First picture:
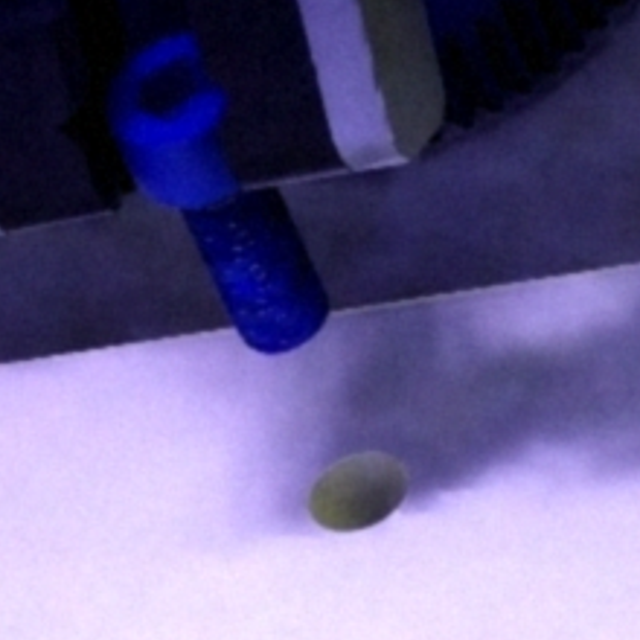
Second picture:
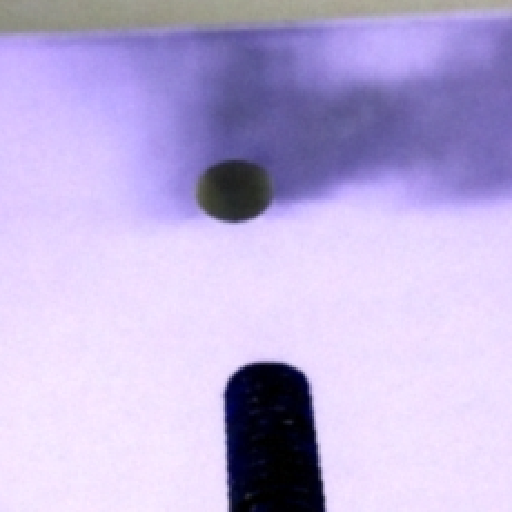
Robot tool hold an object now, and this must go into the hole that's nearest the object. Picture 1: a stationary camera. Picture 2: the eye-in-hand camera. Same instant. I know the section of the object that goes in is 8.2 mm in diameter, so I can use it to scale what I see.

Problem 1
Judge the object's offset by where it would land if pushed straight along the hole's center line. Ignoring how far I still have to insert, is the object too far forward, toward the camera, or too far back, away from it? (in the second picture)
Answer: It's too far back.

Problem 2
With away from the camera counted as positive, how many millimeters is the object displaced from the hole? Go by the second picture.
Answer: 2.9 mm

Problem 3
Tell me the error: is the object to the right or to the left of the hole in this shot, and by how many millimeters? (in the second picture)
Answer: To the right, 1.7 millimeters

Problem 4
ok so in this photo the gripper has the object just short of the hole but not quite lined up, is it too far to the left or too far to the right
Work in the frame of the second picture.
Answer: too far to the right
